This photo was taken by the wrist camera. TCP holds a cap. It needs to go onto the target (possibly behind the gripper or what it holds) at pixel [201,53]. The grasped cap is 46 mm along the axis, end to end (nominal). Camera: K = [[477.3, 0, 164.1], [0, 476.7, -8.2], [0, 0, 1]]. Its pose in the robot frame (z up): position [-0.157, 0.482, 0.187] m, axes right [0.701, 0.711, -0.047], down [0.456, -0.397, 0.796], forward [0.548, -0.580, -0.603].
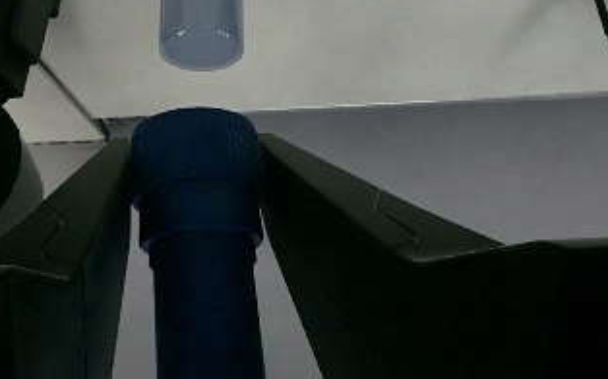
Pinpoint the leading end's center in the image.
[193, 137]
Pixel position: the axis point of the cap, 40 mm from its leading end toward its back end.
[210, 366]
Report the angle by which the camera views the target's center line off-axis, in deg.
60°
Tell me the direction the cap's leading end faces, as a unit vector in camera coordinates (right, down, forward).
[-0.03, -0.74, 0.67]
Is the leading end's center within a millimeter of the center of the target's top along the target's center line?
No
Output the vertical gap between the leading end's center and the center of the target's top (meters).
0.0195 m
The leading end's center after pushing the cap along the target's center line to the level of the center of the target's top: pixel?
[194, 59]
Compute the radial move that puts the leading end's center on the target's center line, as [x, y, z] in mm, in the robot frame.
[-1.3, 3.4, 0.0]
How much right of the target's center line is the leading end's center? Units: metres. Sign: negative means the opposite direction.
-0.0017
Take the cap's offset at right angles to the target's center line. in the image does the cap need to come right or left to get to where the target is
right
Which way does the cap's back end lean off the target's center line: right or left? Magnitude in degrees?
Right, 5°
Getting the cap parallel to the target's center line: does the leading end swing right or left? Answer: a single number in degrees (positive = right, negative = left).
5
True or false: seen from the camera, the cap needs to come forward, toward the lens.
True
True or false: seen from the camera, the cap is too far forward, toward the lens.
False
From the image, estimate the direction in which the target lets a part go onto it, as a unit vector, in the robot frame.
[0.00, 0.00, -1.00]
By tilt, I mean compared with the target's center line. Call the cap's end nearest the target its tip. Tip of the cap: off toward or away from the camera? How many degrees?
Away, 5°
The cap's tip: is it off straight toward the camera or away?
Away, by 5°.
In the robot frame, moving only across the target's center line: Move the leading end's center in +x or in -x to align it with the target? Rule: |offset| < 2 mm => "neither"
neither
